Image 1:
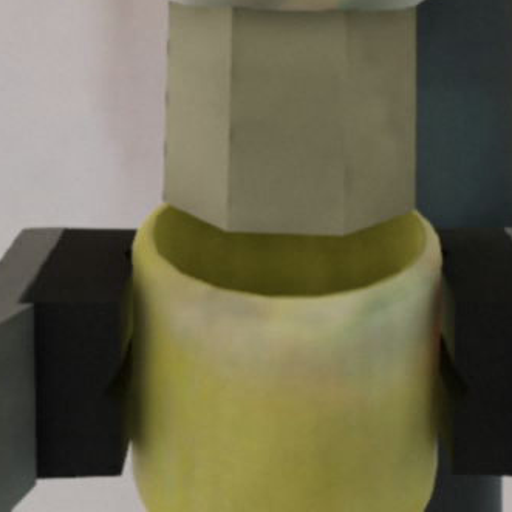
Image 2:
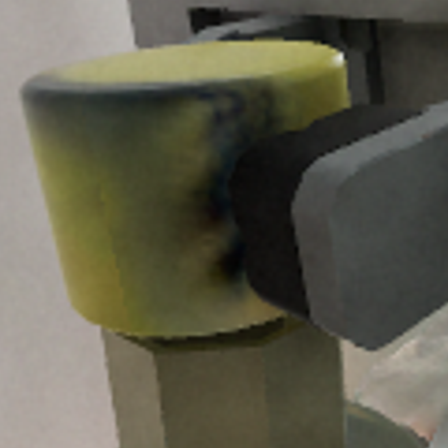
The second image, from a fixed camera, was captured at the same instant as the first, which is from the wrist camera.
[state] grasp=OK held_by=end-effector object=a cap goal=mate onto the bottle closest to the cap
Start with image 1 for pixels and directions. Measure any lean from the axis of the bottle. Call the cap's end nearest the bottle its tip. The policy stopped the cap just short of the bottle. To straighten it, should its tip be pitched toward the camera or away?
Its tip should be pitched away from the camera.
